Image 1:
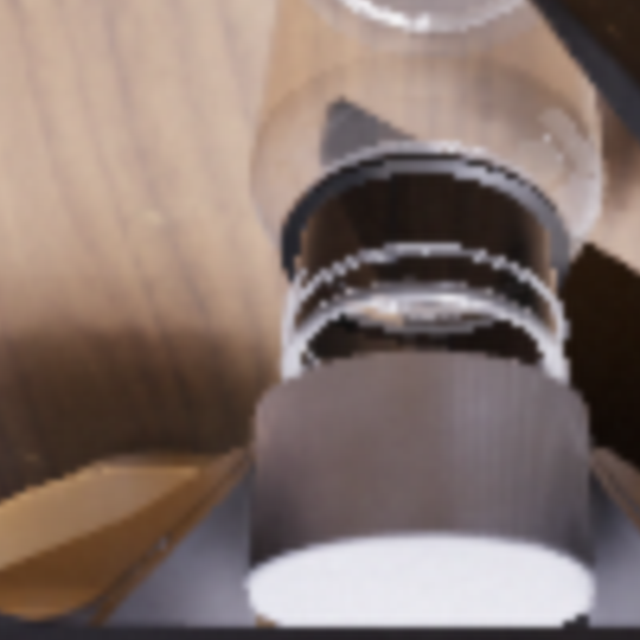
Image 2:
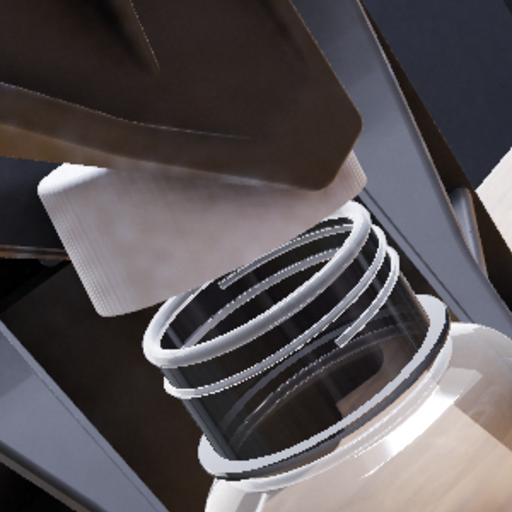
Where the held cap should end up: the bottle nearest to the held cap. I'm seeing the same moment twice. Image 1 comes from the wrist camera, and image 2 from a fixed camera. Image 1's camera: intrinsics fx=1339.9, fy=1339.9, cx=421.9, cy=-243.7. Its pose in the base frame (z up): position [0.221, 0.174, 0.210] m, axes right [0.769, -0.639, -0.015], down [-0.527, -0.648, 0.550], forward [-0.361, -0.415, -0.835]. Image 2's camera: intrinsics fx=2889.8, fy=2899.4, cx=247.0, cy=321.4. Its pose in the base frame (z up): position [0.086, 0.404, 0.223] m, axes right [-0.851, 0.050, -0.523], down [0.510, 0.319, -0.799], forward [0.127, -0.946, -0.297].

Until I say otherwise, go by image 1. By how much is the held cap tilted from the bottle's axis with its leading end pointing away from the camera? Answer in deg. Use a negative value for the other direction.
-9.9
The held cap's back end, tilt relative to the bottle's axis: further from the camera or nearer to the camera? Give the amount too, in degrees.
Further, 9.9 degrees
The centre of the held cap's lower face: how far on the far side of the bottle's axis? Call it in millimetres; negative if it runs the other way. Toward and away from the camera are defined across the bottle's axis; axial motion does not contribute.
0.4
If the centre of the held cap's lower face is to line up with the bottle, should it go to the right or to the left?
Left
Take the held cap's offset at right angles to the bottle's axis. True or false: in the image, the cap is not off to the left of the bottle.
True
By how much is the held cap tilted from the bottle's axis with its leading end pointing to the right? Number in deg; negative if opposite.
-1.2
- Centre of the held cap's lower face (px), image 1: [428, 416]
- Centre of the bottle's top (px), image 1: [423, 382]
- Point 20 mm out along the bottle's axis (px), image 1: [420, 566]
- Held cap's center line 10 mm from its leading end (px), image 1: [429, 513]
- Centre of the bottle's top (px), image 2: [251, 275]
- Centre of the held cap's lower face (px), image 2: [232, 250]
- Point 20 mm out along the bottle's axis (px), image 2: [165, 143]
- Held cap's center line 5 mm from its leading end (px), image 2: [214, 214]
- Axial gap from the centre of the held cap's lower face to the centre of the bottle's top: 3.8 mm
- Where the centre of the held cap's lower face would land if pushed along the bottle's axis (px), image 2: [248, 274]
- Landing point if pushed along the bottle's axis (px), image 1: [429, 384]
